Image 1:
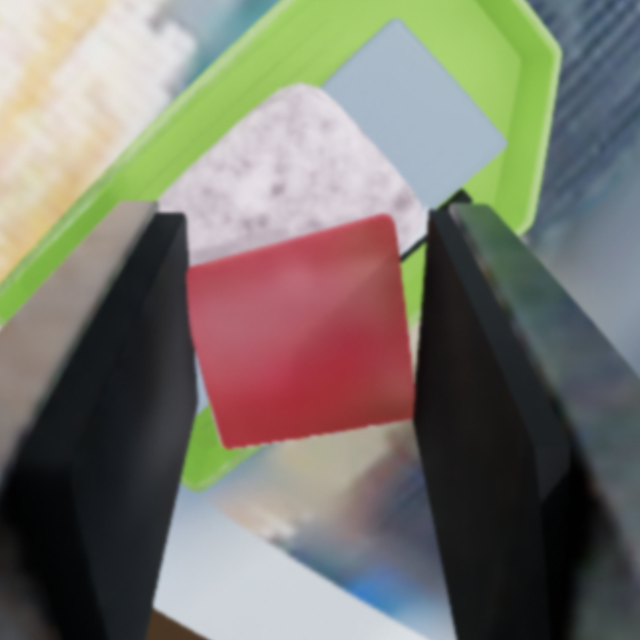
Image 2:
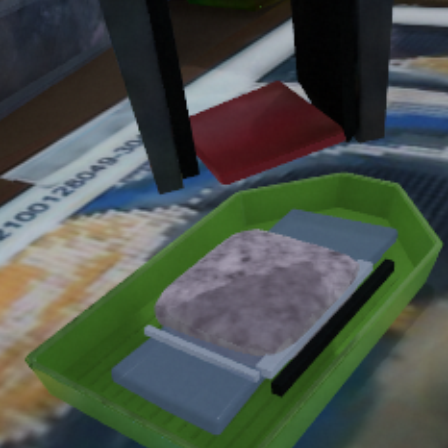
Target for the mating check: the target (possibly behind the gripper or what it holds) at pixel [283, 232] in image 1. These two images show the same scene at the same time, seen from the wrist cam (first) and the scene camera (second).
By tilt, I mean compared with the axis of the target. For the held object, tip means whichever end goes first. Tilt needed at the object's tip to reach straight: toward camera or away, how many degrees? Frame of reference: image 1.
Away, 3.5°
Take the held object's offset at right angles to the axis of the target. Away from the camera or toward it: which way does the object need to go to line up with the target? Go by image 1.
toward
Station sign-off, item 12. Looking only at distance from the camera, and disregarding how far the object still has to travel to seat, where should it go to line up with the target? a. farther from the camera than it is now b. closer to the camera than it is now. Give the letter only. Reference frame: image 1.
b
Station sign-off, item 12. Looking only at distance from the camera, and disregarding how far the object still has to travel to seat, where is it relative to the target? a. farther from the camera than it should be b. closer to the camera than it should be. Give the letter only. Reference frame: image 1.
a
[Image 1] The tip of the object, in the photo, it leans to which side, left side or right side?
right
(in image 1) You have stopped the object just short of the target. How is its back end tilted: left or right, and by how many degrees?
Left, 5.0°
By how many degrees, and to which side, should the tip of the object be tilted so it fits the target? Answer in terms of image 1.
5.0° to the left
